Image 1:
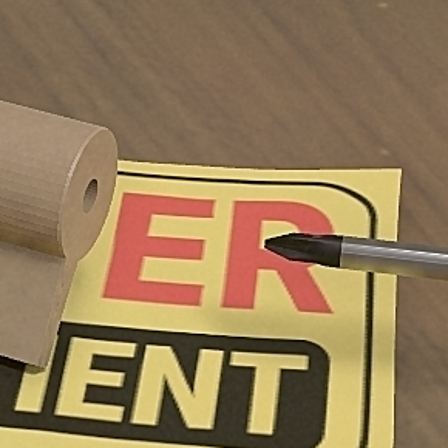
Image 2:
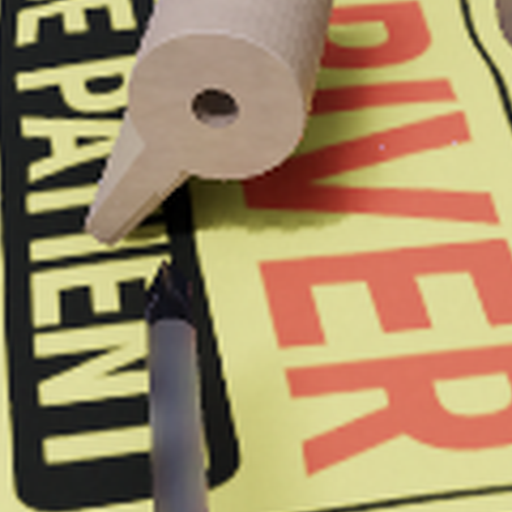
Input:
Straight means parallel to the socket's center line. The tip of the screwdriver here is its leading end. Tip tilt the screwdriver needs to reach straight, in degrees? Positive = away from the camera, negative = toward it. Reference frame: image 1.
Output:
+10.0°
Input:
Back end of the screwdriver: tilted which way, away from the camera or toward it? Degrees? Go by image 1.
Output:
Away from the camera, 10.0°
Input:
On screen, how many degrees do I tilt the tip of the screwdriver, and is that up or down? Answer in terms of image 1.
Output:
8.6°, up
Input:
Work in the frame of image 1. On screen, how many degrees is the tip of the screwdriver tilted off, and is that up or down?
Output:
8.6°, down
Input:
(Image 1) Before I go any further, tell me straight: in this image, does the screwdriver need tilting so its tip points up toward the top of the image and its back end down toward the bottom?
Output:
Yes
